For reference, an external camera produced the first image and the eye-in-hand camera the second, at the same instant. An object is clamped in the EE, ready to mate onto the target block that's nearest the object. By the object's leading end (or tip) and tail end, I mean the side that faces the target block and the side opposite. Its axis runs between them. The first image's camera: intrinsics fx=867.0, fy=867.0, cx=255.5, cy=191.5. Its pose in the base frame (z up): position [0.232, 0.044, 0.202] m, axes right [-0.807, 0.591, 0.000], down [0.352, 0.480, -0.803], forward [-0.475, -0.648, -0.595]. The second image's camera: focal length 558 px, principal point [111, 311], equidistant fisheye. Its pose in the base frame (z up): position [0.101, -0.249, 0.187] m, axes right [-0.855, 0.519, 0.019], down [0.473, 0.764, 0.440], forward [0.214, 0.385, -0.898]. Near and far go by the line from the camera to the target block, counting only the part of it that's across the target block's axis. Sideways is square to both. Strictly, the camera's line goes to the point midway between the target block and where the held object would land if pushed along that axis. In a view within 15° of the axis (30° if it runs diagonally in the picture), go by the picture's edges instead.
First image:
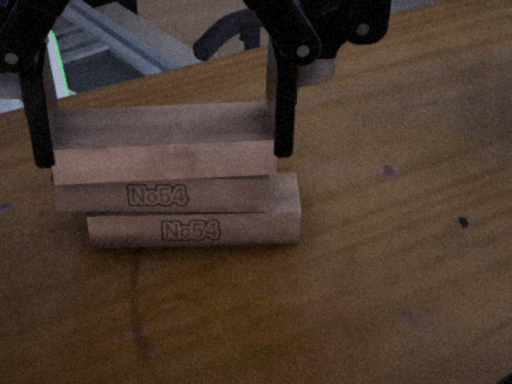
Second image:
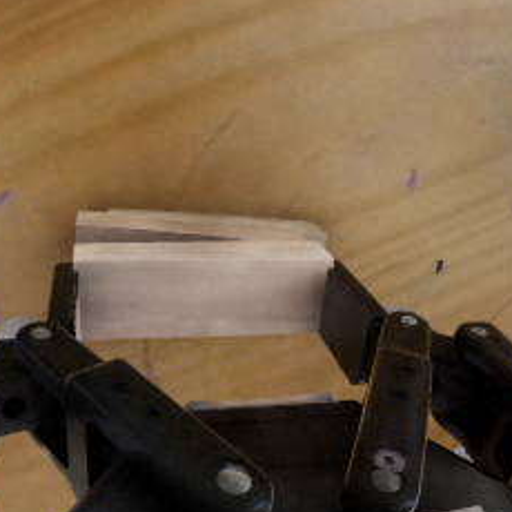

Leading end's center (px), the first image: [166, 159]
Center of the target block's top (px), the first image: [163, 158]
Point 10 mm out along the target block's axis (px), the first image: [161, 134]
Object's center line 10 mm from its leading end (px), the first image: [164, 135]
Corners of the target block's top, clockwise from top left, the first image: [63, 138], [271, 139], [271, 179], [48, 178]
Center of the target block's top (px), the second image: [195, 272]
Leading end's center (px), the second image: [198, 278]
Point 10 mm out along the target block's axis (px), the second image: [200, 285]
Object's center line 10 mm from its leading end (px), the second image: [204, 292]
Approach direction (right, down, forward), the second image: [-0.02, -0.44, 0.90]
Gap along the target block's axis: 1 mm
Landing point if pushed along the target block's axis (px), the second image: [197, 277]
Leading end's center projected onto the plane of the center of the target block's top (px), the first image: [166, 160]
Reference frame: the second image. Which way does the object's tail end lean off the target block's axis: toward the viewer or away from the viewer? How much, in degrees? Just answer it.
Away, 2 deg
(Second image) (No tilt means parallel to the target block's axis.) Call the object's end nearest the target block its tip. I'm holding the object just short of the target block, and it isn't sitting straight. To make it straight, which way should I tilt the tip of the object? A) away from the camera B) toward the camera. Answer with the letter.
A
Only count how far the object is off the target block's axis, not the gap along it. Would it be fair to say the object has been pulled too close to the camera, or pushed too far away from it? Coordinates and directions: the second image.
pushed
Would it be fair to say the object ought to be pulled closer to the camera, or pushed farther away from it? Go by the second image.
pulled
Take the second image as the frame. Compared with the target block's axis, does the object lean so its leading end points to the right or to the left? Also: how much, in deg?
0 deg
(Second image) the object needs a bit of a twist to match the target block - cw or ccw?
cw
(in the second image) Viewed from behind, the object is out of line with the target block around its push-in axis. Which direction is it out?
Counterclockwise
